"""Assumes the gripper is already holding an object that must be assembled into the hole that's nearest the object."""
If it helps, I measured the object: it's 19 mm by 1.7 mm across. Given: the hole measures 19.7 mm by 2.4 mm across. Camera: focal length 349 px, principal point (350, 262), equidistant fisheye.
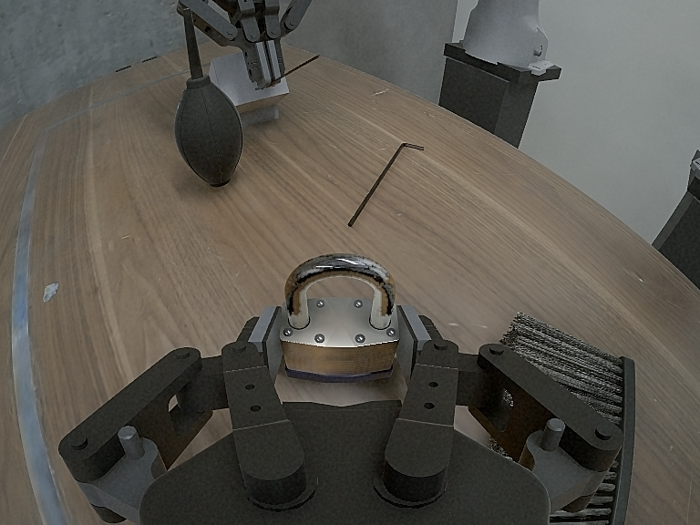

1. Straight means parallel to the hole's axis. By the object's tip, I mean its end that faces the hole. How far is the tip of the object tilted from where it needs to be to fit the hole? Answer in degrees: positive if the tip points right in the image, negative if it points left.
-6°
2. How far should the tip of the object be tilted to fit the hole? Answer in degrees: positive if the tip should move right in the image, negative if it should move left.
+6°
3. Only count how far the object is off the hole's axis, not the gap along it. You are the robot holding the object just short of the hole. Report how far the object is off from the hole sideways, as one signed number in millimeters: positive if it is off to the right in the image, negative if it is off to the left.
+3 mm
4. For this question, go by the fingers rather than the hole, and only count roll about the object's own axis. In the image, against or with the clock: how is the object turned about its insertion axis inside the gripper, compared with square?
against the clock
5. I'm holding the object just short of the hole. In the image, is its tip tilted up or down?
Up
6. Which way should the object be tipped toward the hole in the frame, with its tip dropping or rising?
dropping
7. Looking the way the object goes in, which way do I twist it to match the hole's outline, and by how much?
Clockwise, 16°
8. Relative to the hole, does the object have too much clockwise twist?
No.
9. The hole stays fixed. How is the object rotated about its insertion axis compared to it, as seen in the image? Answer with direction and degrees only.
counterclockwise 16 degrees
